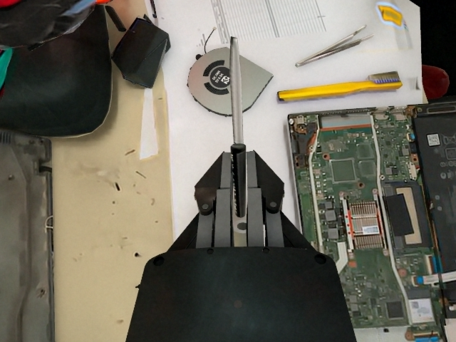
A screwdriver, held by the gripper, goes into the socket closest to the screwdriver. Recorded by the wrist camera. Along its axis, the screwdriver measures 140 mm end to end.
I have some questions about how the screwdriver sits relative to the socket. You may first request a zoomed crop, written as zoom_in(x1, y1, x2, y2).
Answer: zoom_in(210, 150, 310, 250)
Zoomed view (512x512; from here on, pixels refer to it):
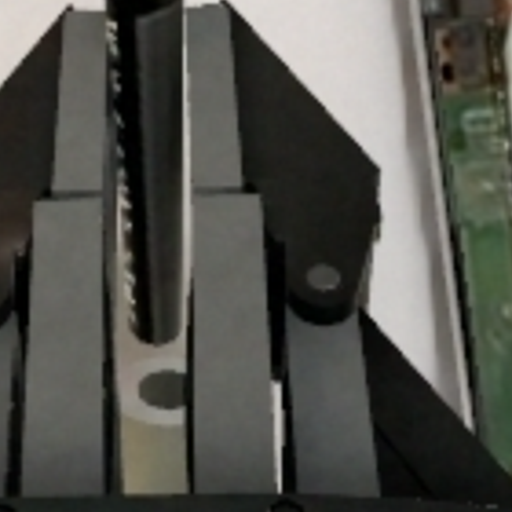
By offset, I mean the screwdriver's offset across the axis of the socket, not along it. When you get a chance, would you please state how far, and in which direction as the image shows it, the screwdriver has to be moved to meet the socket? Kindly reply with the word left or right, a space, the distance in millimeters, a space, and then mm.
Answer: right 1.7 mm
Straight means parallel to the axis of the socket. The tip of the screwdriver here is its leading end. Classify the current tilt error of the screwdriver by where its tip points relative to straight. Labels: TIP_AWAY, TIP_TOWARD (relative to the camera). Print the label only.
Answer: TIP_AWAY
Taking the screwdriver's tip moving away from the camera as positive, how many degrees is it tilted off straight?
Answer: 18°
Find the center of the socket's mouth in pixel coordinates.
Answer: [167, 389]
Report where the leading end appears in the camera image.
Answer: [155, 321]
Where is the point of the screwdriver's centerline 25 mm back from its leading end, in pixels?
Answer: [150, 217]
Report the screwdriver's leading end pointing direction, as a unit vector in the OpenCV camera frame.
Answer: [0.06, 0.75, 0.66]
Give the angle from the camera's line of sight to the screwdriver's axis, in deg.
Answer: 40
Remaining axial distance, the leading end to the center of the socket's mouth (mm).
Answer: 14.1 mm
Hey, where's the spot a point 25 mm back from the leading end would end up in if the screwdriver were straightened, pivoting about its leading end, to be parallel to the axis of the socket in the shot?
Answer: [149, 187]
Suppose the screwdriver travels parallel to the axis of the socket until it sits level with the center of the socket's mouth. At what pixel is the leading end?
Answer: [157, 391]
